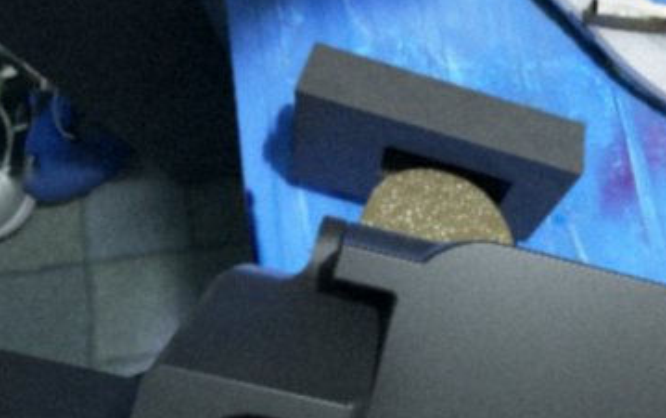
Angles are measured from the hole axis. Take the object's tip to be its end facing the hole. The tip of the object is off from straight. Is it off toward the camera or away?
away
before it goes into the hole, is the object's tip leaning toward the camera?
no
